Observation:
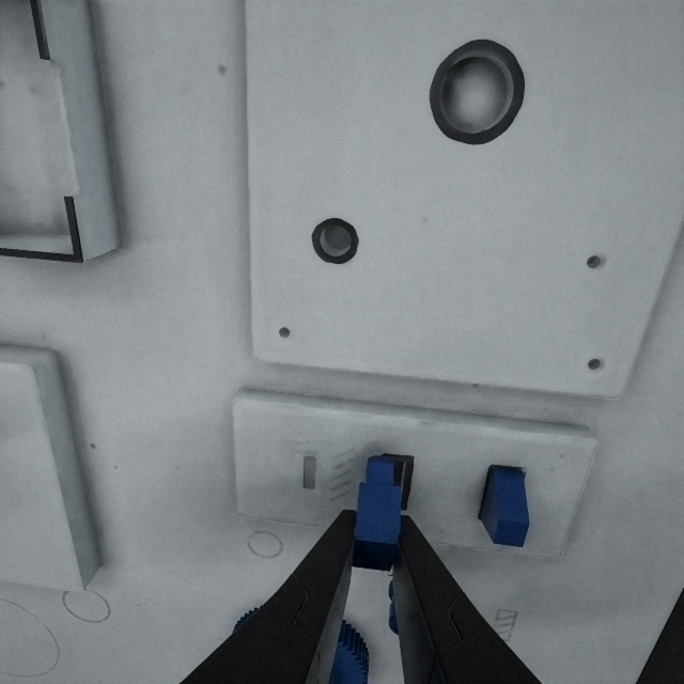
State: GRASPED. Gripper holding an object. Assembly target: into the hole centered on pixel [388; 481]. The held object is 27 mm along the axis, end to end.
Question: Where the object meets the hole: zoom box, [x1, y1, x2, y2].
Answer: [270, 350, 490, 570]
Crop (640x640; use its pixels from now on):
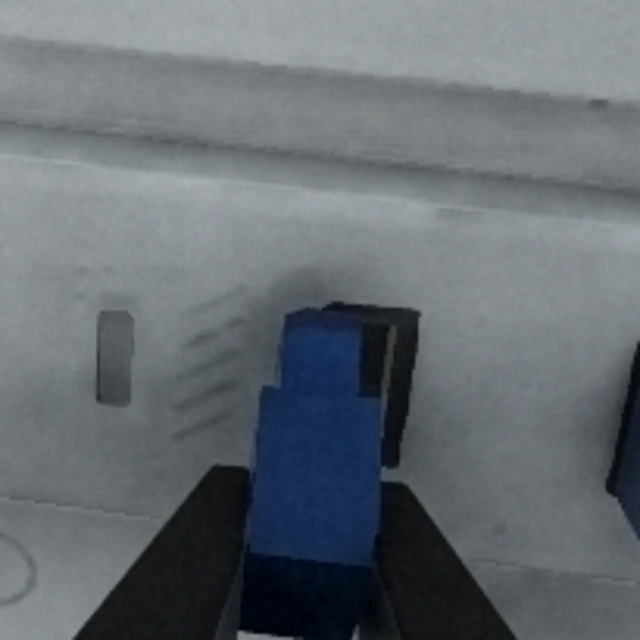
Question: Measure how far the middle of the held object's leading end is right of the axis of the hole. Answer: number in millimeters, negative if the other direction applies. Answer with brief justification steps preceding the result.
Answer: Leading end at (315, 348), hole at (346, 384)
Gap along the axis ≈ 7.0 mm
Pushed straight in, it lands at (318, 308)
Its miss has a component of 32.4 px left
Scale that way ≈ 8.76 px/mm
Offset = 32.4 / 8.76 = 3.7 mm
Final answer: -3.7
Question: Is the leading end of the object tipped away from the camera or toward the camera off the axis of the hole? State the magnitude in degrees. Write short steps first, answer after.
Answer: If it were straight, the object would be seen about 39° from end-on
It's seen about 61° from end-on
Its back end leans 61 - 39 = 22° away from the camera, so its leading end points toward the camera
Final answer: toward, 22 degrees
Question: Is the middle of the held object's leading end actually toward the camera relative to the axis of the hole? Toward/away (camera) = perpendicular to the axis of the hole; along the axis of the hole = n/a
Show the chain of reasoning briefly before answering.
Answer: Leading end at (315, 348), hole at (346, 384)
Gap along the axis ≈ 7.0 mm
Pushed straight in, it lands at (318, 308)
Its miss has a component of 73.2 px toward the camera
Scale that way ≈ 7.0 px/mm
Offset = 73.2 / 7.0 = 10.5 mm
Final answer: yes
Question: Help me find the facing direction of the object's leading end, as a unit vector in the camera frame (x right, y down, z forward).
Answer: [0.10, -0.72, 0.68]
